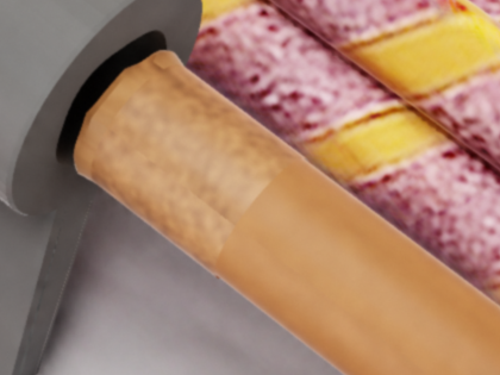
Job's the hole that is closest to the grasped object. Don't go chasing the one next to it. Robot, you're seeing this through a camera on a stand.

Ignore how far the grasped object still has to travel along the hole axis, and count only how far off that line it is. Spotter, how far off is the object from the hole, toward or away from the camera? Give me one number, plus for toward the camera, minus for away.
-2 mm
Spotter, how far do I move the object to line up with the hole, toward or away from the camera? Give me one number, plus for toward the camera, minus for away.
+2 mm
